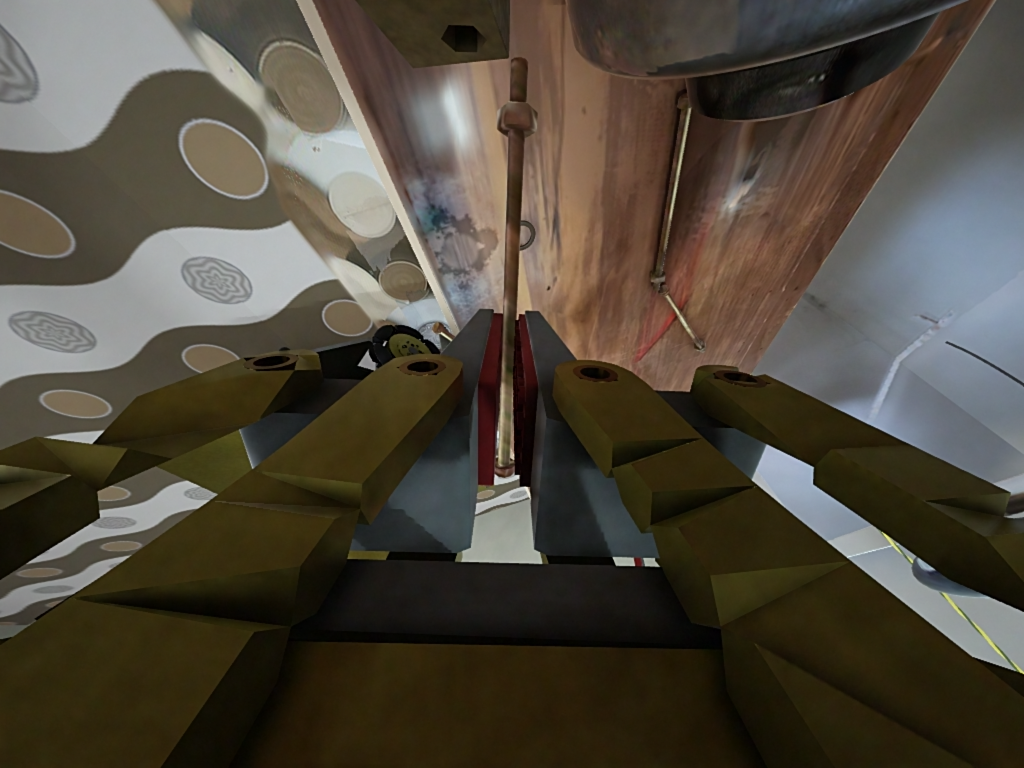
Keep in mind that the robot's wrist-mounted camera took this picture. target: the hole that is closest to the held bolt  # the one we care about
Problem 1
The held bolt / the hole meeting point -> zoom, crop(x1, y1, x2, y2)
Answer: crop(380, 0, 620, 240)
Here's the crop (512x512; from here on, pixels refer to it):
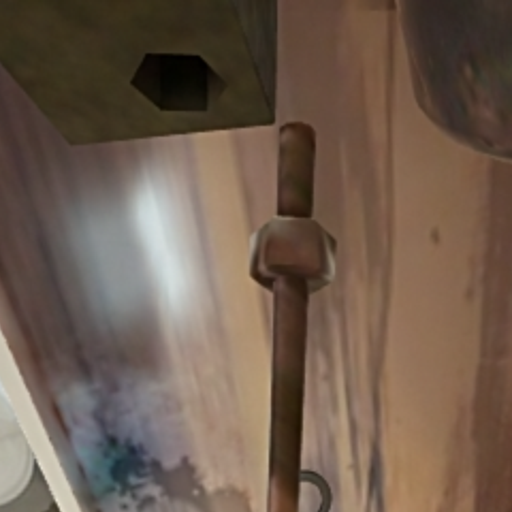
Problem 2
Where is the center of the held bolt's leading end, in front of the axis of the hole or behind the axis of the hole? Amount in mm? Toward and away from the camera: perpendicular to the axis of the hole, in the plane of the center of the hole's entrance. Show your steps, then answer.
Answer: Leading end at (297, 133), hole at (178, 84)
Gap along the axis ≈ 4.7 mm
Pushed straight in, it lands at (298, 82)
Its miss has a component of 9.5 px toward the viewer
Scale that way ≈ 5.61 px/mm
Offset = 9.5 / 5.61 = 1.7 mm
Answer: in front, 1.7 mm
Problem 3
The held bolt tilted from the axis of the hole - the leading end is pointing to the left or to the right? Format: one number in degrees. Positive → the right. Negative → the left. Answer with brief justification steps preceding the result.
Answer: Leading end at (297, 133)
30 mm back along its center line: (286, 417)
If it were straight, that would be at (290, 417)
The difference has a component of 4.6 px to the left
At about 7.48 px/mm, that's 4.6 / 7.48 = 0.6 mm
Its rear end leans asin(0.6 / 30) = 1° that way, so its leading end points to the right
Answer: 1
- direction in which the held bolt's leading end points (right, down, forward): [0.04, -0.95, -0.32]
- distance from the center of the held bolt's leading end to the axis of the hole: 14.1 mm
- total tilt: 1°
